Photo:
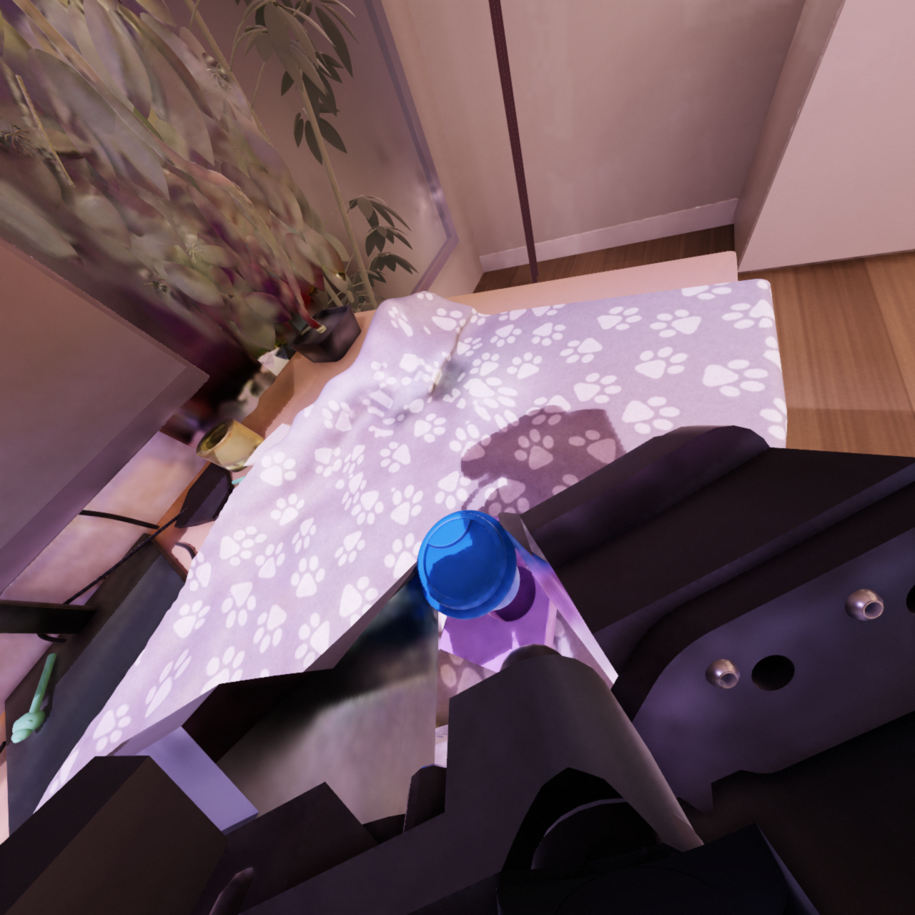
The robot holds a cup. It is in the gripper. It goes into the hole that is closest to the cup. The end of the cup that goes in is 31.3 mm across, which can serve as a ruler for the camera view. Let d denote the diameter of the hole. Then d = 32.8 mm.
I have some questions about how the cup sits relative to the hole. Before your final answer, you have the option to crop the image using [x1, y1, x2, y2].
[420, 520, 550, 650]
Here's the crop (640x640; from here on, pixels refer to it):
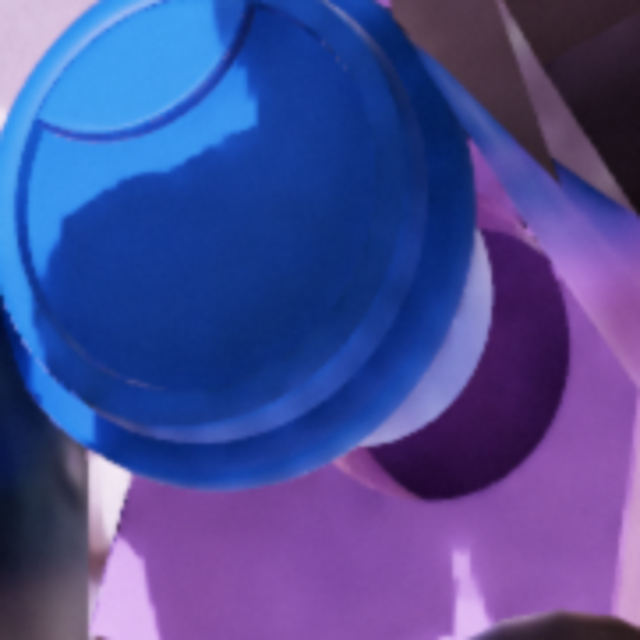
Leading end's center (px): (354, 290)
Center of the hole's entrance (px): (417, 330)
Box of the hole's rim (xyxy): [276, 179, 570, 499]
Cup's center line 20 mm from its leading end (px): (291, 247)
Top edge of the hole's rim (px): (404, 177)
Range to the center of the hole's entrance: 17.3 cm
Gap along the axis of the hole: 25.0 mm
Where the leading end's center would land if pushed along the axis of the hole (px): (414, 329)
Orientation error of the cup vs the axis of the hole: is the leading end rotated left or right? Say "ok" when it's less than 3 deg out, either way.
ok
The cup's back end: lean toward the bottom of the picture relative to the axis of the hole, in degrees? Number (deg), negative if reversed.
0
